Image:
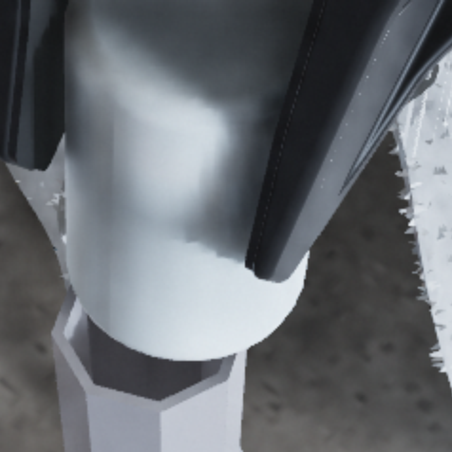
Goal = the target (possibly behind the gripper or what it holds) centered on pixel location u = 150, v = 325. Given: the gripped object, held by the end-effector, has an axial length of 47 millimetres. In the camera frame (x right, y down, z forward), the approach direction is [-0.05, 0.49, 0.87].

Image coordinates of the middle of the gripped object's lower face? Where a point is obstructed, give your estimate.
(185, 269)
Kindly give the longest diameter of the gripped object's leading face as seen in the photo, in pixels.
233 px
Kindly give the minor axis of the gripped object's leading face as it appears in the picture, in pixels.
188 px
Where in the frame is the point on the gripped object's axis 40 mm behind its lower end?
(203, 53)
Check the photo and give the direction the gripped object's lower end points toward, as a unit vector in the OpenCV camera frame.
[-0.09, 0.55, 0.83]
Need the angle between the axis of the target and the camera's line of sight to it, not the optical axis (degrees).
30°
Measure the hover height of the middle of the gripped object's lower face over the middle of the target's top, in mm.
3 mm
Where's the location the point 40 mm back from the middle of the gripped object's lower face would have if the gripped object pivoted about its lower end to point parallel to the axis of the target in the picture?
(187, 73)
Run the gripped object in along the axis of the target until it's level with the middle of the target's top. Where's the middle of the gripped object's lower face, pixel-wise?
(185, 279)
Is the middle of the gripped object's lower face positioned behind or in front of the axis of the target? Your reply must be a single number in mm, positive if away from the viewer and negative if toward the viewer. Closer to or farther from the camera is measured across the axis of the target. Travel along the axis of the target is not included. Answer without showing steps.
7
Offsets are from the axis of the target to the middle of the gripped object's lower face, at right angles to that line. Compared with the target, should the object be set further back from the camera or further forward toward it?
Further forward
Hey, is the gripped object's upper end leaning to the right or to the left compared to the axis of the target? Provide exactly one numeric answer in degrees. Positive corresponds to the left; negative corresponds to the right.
-2
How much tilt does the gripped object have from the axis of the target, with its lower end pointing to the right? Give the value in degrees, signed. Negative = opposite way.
-2
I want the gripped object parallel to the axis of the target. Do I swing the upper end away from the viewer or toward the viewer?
Toward
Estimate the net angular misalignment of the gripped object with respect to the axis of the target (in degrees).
5°
